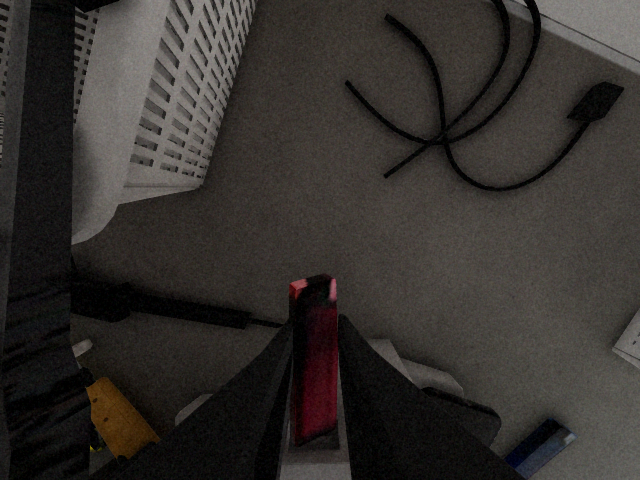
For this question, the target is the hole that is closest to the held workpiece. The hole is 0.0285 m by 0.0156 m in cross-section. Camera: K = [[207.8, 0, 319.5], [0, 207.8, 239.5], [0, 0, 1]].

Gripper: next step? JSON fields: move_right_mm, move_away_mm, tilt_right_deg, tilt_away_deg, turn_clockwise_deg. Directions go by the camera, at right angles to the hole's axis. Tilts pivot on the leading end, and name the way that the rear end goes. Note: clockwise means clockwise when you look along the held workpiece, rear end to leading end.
{"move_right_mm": 0.2, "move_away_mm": 2.0, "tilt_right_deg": 0, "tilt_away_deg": 0, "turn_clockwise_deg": 25}
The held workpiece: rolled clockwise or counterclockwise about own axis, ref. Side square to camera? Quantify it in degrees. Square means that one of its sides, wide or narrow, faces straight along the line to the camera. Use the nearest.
22 degrees counterclockwise
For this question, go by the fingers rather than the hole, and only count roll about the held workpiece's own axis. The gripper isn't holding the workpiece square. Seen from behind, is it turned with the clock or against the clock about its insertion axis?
It's turned against the clock.
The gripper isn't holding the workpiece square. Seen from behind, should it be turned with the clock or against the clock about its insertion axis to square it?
It should be turned with the clock.
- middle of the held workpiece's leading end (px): (313, 430)
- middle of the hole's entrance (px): (313, 433)
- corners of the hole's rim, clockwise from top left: (289, 419), (338, 419), (341, 450), (284, 450)
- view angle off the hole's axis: 39 degrees
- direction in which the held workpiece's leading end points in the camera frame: [0.01, 0.99, 0.14]
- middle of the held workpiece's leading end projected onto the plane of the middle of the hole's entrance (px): (313, 437)
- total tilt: 0 degrees
